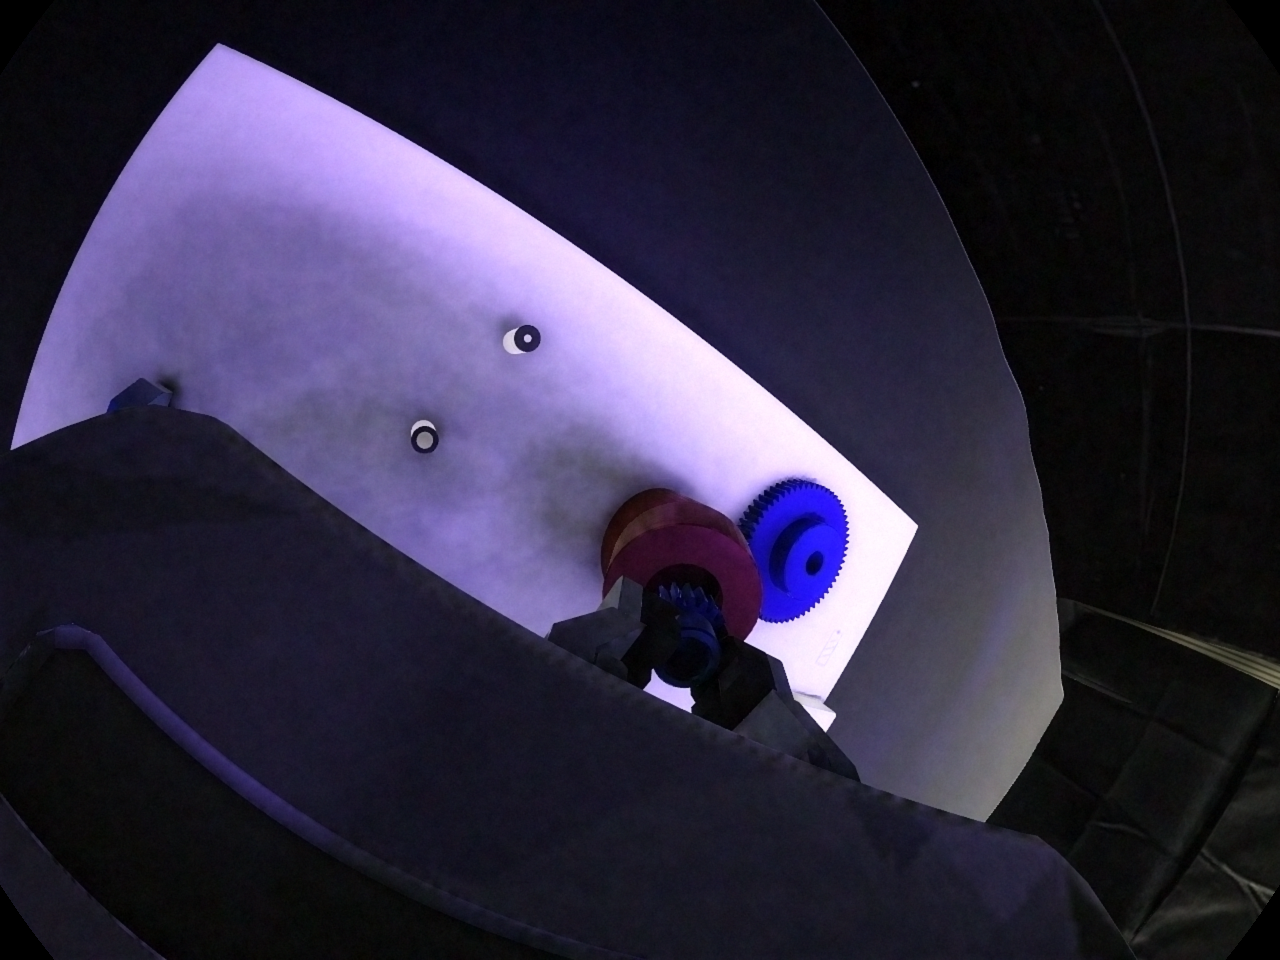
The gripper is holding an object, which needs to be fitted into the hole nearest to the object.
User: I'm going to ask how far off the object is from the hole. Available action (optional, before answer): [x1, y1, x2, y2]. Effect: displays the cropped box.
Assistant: [570, 490, 800, 720]
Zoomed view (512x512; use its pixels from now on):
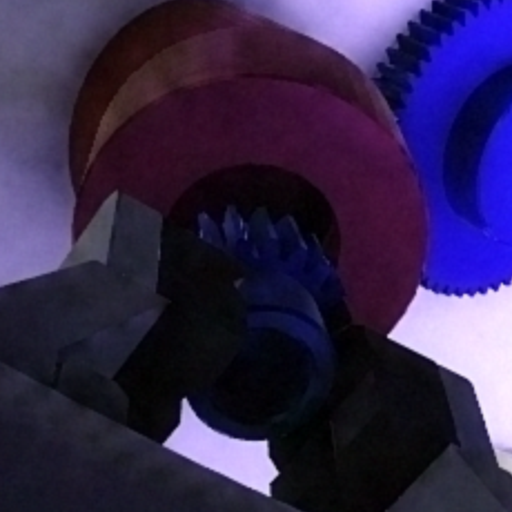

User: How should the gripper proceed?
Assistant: Swing the object's rear end 6 degrees to the left and 4 degrees further from the camera, pivoting on its leading end. Move the object 1.7 mm to the right and 3.4 mm further from the camera. Then push it straight in.
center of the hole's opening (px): (251, 246)
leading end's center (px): (239, 295)
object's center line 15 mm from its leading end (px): (254, 352)
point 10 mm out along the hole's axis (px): (252, 281)
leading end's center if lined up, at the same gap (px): (254, 320)
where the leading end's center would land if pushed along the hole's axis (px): (237, 223)
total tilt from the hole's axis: 7 degrees
